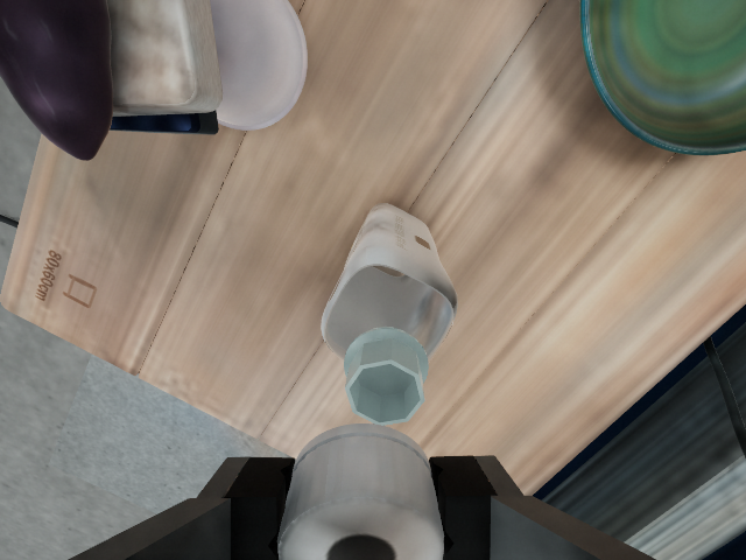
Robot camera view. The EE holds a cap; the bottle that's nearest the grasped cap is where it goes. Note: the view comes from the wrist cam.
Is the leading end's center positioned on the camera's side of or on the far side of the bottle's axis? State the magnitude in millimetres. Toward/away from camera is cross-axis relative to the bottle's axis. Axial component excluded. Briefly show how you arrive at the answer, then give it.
Leading end at (362, 476), bottle at (384, 394)
Gap along the axis ≈ 34.4 mm
Pushed straight on, it lands at (371, 384)
Its miss has a component of 9.1 px towards the camera
Scale that way ≈ 2.59 px/mm
Offset = 9.1 / 2.59 = 3.5 mm
Answer: camera's side, 3.5 mm
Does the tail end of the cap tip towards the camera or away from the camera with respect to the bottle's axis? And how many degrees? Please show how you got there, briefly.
Leading end at (362, 476)
10 mm back along its center line: (361, 518)
If it were straight, that would be at (358, 518)
The difference has a component of 0.5 px away from the camera
At about 3.49 px/mm, that's 0.5 / 3.49 = 0.1 mm
Its tail end leans asin(0.1 / 10) = 1° that way, so its leading end points towards the camera
Answer: away, 1 degree
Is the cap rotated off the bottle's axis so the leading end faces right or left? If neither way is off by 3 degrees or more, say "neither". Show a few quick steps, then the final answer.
Leading end at (362, 476)
10 mm back along its center line: (361, 518)
If it were straight, that would be at (358, 518)
The difference has a component of 3.7 px right
At about 4.9 px/mm, that's 3.7 / 4.9 = 0.8 mm
Its tail end leans asin(0.8 / 10) = 5° that way, so its leading end points left
Answer: left
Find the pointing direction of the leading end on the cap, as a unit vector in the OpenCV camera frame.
[-0.02, -0.35, 0.94]
